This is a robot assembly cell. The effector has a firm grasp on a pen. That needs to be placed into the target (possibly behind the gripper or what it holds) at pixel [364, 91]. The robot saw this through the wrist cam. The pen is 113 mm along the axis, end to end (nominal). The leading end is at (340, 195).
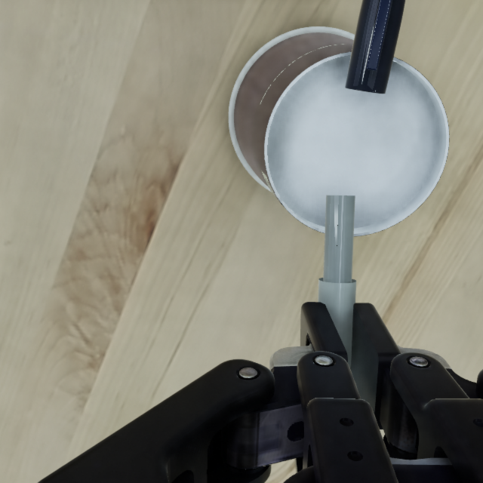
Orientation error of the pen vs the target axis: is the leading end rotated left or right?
left

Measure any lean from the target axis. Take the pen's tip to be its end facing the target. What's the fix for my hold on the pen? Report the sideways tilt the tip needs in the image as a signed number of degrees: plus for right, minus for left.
10°

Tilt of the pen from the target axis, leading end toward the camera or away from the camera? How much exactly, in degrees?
11° away

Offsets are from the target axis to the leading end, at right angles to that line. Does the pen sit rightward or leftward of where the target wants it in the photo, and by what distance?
Leftward, 1 mm

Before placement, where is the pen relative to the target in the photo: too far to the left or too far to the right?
It's too far to the left.

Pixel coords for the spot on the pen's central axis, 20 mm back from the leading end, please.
(338, 259)

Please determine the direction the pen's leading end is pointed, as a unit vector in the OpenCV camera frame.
[0.02, -1.00, -0.09]

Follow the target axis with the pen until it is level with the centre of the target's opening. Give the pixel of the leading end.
(362, 91)

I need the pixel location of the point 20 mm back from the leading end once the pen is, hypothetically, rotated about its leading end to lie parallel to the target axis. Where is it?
(328, 255)

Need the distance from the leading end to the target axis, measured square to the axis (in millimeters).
8
